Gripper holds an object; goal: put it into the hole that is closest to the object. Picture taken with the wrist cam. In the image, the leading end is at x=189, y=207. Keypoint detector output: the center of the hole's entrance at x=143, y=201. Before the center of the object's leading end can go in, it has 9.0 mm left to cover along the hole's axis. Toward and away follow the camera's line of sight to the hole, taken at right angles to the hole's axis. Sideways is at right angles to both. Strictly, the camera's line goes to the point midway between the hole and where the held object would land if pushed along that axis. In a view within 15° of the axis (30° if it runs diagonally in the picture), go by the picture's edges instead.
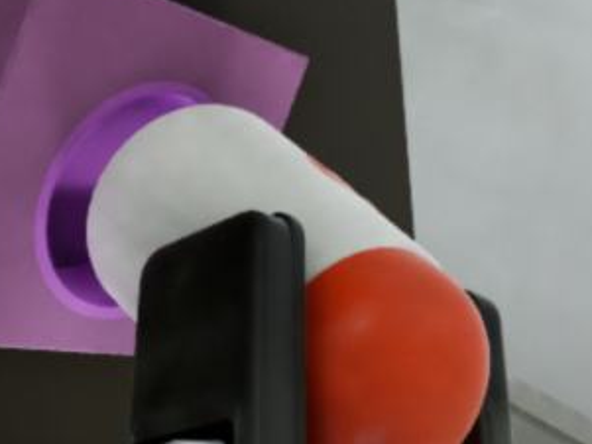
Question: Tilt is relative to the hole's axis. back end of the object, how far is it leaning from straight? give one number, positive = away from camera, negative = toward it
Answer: -11°

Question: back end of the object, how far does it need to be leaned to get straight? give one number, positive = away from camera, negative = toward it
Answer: +11°

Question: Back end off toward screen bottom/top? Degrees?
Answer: Toward screen bottom, 8°

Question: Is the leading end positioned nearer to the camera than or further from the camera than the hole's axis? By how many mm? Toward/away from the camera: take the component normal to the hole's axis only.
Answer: 0 mm

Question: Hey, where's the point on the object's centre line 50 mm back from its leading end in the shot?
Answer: x=381, y=378

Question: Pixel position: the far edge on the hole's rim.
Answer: x=210, y=237

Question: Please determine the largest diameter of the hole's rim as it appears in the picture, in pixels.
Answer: 228 px

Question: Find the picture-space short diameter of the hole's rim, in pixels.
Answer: 163 px

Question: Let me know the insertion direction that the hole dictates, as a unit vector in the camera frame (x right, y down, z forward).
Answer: [-0.70, -0.25, 0.67]

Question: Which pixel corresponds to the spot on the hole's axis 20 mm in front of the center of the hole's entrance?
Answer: x=228, y=247

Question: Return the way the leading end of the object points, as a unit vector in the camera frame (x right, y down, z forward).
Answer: [-0.51, -0.28, 0.81]

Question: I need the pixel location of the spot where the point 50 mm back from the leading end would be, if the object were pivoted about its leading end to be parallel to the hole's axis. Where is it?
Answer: x=454, y=348

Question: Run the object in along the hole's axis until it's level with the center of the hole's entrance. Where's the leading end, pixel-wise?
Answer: x=153, y=188
